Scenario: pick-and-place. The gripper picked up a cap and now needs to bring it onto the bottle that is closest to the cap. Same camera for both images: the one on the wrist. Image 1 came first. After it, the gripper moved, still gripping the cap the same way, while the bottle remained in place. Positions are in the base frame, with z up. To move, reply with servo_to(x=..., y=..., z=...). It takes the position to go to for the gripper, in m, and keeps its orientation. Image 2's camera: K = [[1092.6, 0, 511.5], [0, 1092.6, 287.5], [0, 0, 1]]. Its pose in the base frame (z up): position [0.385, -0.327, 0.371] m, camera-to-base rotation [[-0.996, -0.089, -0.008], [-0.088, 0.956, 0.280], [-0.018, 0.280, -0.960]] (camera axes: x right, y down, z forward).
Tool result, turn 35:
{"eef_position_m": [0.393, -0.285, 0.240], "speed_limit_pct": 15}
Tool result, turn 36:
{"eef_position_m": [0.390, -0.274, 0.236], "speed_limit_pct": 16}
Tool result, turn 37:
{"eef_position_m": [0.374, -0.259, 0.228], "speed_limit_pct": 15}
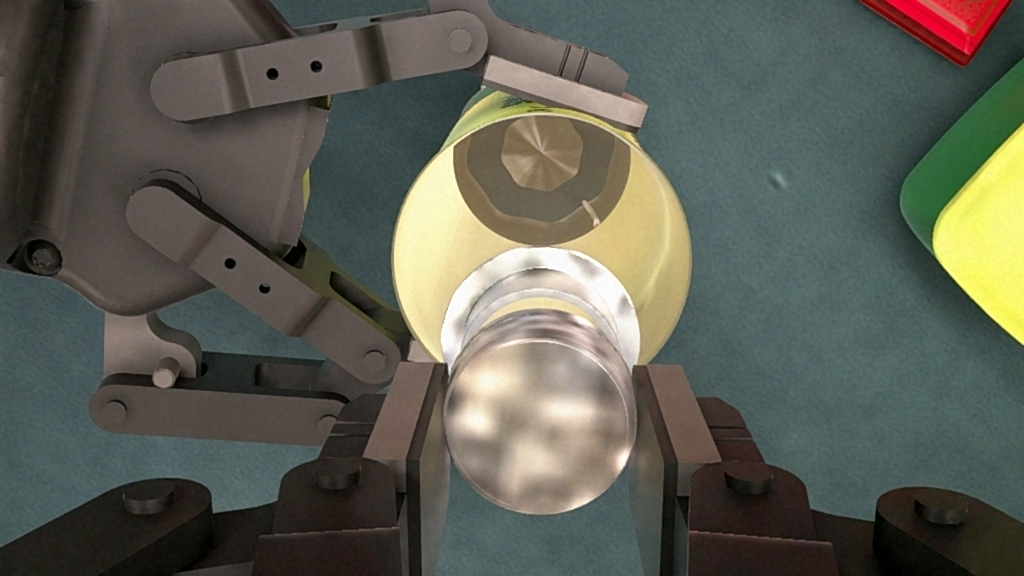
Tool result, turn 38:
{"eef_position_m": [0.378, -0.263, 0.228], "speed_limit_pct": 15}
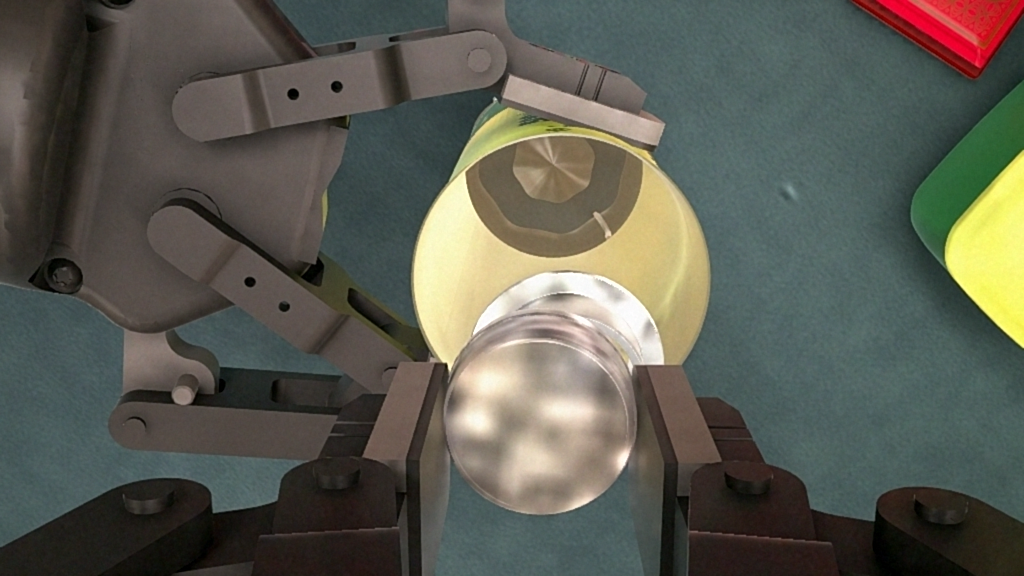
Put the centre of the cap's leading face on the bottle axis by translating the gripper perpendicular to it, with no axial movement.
servo_to(x=0.374, y=-0.263, z=0.228)

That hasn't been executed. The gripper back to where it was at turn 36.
servo_to(x=0.390, y=-0.274, z=0.236)

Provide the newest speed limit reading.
15%
